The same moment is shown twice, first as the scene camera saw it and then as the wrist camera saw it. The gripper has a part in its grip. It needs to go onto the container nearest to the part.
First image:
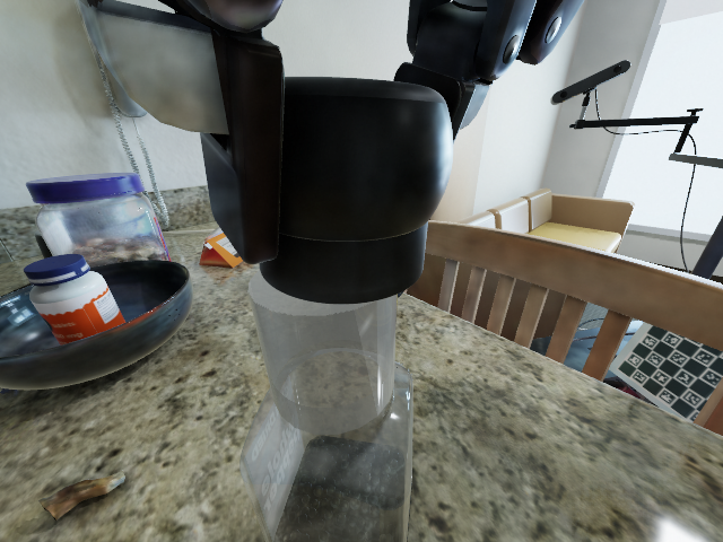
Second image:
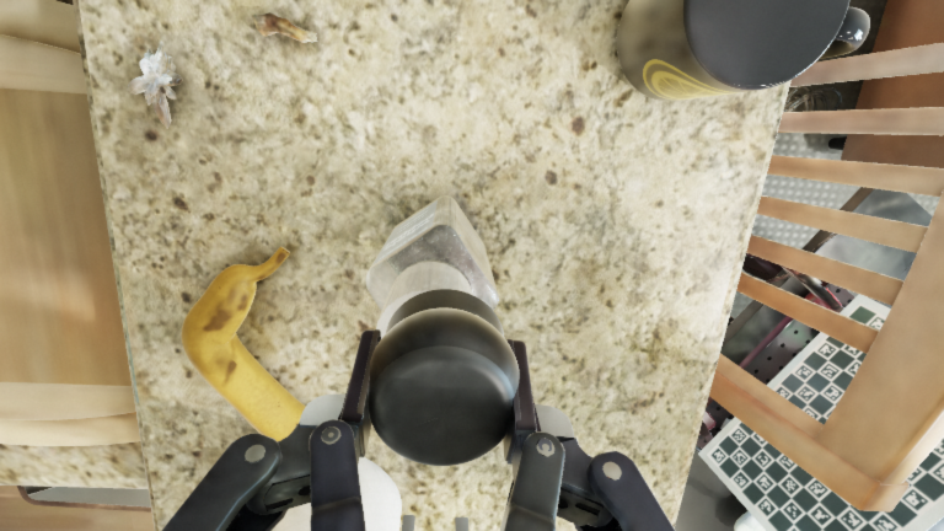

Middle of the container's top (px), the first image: (324, 274)
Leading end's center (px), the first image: (343, 258)
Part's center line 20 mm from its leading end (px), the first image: (342, 191)
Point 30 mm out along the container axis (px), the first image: (313, 163)
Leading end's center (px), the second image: (445, 342)
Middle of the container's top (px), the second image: (427, 338)
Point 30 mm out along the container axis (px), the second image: (422, 377)
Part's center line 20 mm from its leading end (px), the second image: (443, 371)
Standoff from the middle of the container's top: 2.8 mm
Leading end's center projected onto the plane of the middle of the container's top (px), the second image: (445, 339)
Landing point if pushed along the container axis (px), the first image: (343, 266)
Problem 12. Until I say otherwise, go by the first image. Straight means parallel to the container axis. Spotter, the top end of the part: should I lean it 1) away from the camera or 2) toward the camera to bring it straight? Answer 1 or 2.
1
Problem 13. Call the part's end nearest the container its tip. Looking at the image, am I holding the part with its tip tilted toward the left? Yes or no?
Yes
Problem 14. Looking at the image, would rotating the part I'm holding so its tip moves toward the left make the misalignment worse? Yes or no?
Yes
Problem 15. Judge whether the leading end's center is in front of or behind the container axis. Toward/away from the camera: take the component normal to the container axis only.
Behind
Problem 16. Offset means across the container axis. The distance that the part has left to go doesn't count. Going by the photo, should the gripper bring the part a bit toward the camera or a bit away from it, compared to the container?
A bit toward the camera, 4.3 mm.
